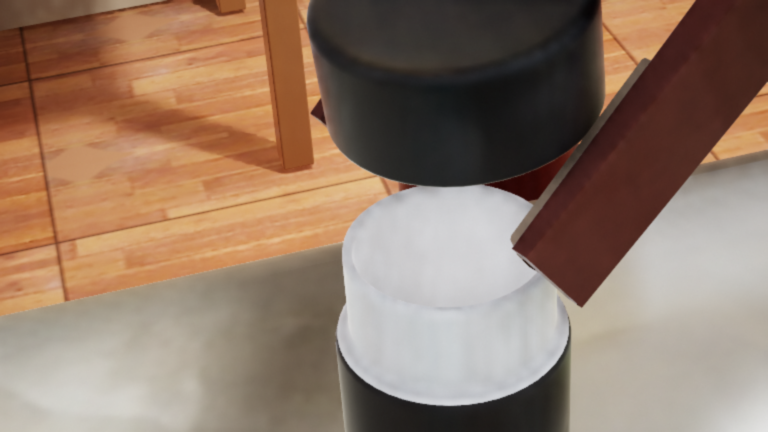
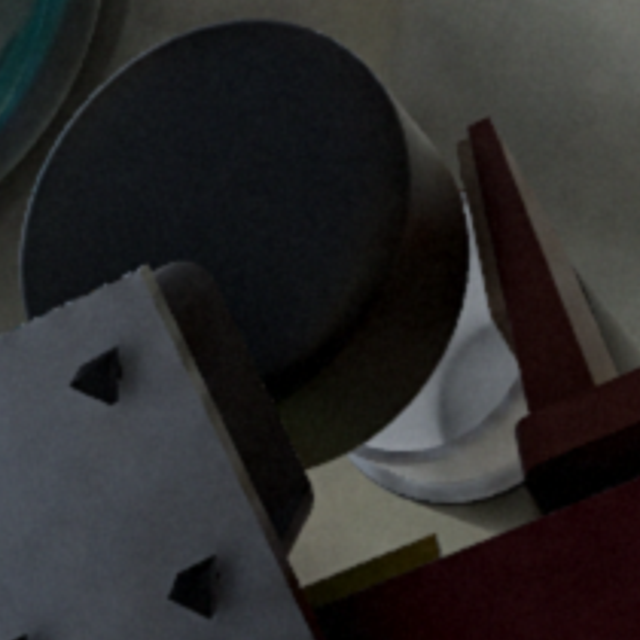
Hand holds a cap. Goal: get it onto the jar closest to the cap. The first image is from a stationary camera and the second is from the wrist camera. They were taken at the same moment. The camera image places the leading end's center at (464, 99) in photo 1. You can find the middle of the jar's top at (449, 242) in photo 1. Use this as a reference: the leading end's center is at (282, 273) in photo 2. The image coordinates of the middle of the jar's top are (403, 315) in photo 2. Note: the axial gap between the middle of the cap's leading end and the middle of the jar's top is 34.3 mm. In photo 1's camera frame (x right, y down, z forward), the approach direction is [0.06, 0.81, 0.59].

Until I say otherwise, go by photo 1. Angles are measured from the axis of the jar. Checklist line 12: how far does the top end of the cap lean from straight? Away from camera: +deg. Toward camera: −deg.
-4°
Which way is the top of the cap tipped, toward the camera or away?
toward
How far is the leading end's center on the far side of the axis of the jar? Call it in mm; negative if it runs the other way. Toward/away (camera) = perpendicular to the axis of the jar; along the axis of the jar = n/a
-3.1
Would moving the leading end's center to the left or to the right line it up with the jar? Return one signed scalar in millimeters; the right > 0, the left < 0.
-3.9
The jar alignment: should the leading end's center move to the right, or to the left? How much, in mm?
3.9 mm left
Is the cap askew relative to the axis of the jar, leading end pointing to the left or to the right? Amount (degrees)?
4 deg right
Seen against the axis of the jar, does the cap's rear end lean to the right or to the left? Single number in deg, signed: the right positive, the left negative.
-4
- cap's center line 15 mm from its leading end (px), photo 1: (455, 29)
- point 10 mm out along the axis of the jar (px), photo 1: (447, 200)
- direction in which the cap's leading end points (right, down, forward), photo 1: [0.14, 0.76, 0.63]
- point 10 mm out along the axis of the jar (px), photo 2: (380, 298)
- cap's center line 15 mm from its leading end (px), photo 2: (228, 228)
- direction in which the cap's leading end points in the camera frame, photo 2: [0.43, 0.51, 0.75]
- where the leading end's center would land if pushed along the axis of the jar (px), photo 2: (376, 335)
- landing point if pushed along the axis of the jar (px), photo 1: (469, 251)
